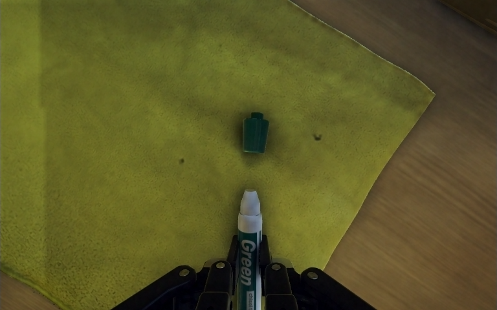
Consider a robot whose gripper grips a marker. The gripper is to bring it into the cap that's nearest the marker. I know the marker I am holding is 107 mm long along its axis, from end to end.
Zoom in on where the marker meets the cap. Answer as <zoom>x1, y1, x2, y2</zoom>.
<zoom>180, 130, 320, 270</zoom>
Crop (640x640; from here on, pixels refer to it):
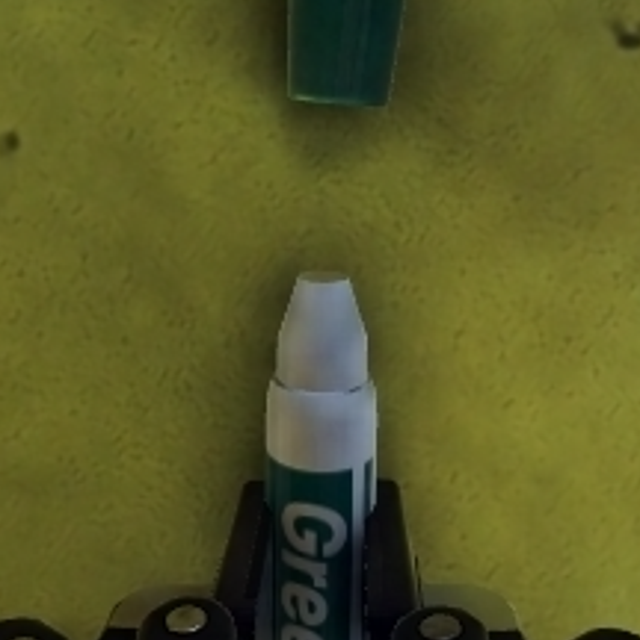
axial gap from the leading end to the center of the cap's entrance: 28.1 mm
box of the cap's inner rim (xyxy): [292, 98, 384, 106]
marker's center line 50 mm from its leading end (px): [319, 577]
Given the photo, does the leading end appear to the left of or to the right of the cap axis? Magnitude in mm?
left, 0.1 mm
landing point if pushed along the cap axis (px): [337, 102]
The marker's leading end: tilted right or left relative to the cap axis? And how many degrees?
left, 4°
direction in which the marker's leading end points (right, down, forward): [0.01, -1.00, -0.05]
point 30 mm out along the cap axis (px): [322, 288]
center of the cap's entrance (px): [338, 102]
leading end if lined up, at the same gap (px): [323, 276]
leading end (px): [323, 276]
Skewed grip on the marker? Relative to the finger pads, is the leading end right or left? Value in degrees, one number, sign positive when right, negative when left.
0
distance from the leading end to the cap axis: 0.1 mm
